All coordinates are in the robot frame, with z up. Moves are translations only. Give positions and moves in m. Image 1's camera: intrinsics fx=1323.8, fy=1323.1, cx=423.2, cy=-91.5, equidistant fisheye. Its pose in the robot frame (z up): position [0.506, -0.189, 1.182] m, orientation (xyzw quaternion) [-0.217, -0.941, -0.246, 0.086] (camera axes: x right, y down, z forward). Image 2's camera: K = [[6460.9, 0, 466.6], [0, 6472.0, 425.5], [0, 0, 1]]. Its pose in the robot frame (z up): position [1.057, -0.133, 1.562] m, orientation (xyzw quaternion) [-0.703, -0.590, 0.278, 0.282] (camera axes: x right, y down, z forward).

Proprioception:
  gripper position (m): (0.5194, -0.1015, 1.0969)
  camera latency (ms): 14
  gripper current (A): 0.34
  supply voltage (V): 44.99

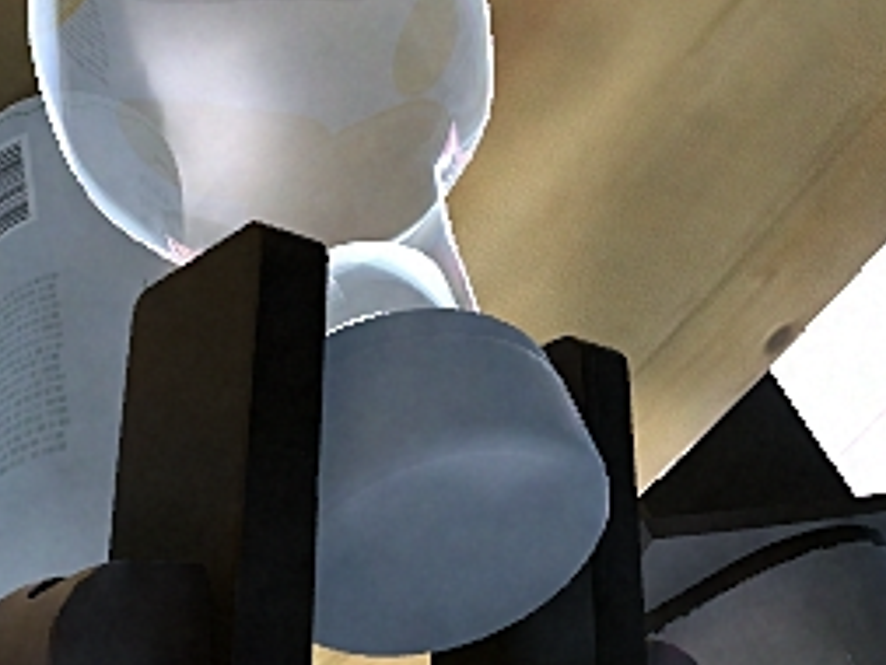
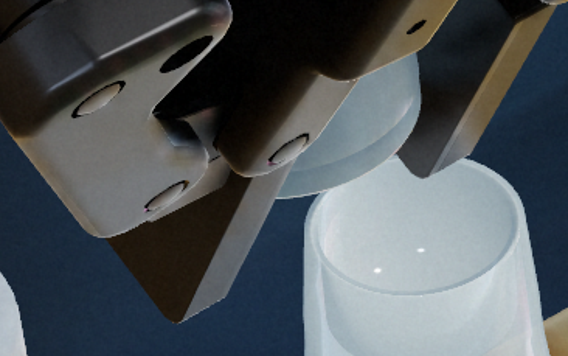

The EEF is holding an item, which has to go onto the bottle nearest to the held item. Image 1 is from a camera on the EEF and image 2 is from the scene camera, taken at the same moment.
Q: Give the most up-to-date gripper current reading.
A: 0.34 A
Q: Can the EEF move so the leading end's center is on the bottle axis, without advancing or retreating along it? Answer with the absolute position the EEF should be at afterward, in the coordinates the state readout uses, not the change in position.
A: (0.5216, -0.0886, 1.0969)
